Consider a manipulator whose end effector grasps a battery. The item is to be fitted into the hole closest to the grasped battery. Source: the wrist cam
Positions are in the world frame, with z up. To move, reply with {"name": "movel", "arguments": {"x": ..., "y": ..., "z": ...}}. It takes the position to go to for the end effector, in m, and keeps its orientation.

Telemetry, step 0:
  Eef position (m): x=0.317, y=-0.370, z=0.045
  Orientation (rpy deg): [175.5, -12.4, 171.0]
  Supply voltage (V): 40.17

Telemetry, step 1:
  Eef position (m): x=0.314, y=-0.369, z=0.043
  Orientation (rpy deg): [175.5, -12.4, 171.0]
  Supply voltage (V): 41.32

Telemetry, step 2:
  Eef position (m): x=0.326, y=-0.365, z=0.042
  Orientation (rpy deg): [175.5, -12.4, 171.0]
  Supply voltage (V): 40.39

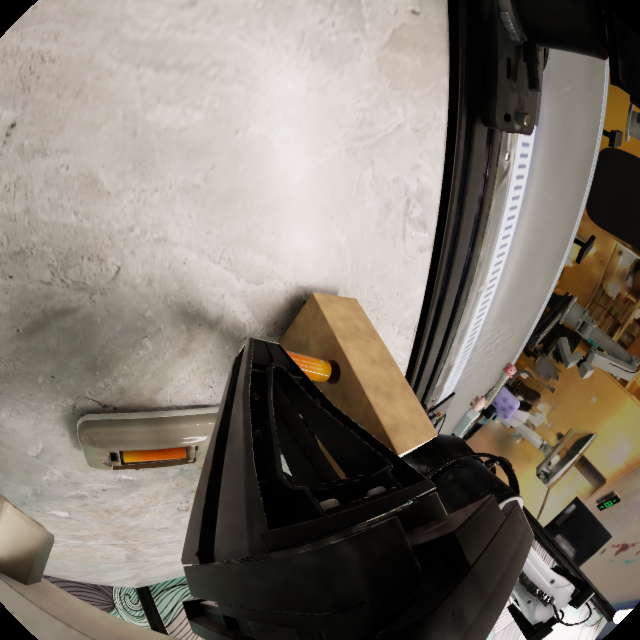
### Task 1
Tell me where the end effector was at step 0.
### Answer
x=0.317, y=-0.370, z=0.045
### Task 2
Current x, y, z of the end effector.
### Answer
x=0.326, y=-0.365, z=0.042
